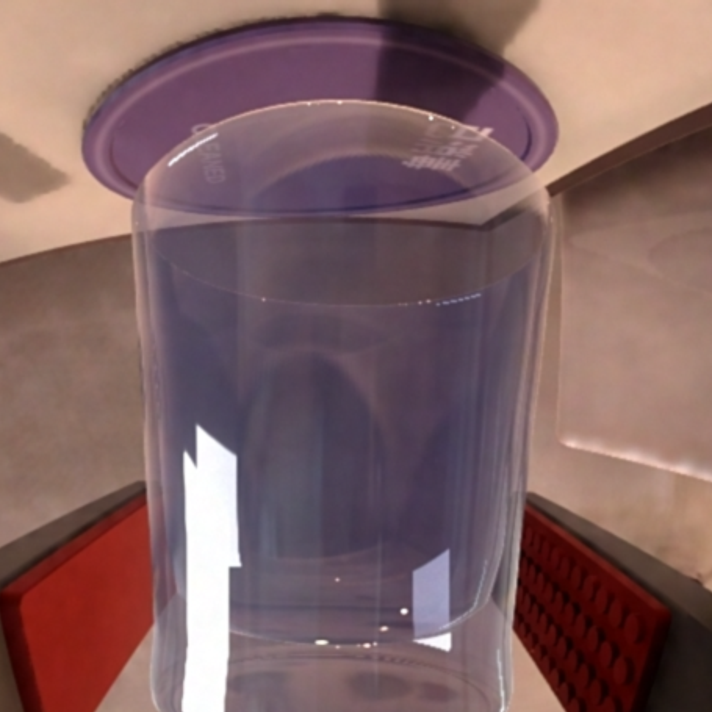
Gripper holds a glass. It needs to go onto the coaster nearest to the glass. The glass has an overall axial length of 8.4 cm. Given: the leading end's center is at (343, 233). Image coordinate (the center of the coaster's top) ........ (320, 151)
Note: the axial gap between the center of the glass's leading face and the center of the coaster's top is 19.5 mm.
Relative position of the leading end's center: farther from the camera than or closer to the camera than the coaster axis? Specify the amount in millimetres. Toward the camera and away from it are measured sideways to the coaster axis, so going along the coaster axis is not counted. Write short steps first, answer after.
Leading end at (343, 233), coaster at (320, 151)
Gap along the axis ≈ 19.5 mm
Pushed straight on, it lands at (339, 142)
Its miss has a component of 7.9 px closer to the camera
Scale that way ≈ 1.98 px/mm
Offset = 7.9 / 1.98 = 4.0 mm
Answer: Closer, 4.0 mm
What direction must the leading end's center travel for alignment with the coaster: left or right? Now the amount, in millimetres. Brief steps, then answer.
Leading end at (343, 233), coaster at (320, 151)
Gap along the axis ≈ 19.5 mm
Pushed straight on, it lands at (339, 142)
Its miss has a component of 19.3 px right
Scale that way ≈ 5.33 px/mm
Offset = 19.3 / 5.33 = 3.6 mm
Answer: Left, 3.6 mm
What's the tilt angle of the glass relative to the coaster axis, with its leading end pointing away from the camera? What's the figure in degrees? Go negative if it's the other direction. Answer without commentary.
14
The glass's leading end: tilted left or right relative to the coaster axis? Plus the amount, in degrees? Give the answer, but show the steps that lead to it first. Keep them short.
Leading end at (343, 233)
50 mm back along its center line: (334, 499)
If it were straight, that would be at (352, 493)
The difference has a component of 18.3 px left
At about 5.56 px/mm, that's 18.3 / 5.56 = 3.3 mm
Its rear end leans asin(3.3 / 50) = 4° that way, so its leading end points right
Answer: Right, 4 deg
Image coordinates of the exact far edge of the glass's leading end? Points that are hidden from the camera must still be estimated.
(341, 306)
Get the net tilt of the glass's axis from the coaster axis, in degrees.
15 deg
